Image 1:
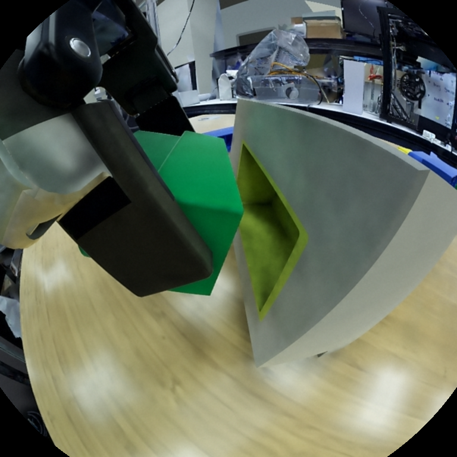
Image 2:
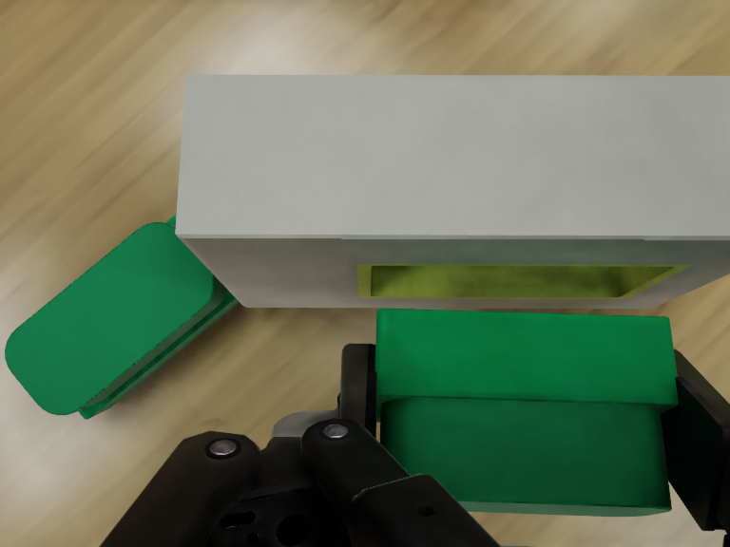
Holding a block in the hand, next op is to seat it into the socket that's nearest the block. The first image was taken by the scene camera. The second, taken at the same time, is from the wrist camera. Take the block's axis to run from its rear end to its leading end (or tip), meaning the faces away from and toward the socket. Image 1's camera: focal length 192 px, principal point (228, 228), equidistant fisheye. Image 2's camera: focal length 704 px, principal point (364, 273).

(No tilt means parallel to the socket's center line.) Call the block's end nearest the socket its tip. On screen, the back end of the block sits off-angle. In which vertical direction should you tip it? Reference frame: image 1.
Down
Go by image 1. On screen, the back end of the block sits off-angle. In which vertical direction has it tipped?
Up
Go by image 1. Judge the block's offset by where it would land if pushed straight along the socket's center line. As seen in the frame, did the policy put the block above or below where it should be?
Above
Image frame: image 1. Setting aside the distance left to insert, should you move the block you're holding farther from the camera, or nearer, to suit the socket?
Farther
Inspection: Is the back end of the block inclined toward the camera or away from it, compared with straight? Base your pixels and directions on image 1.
The back end is inclined 3.6° toward the camera.
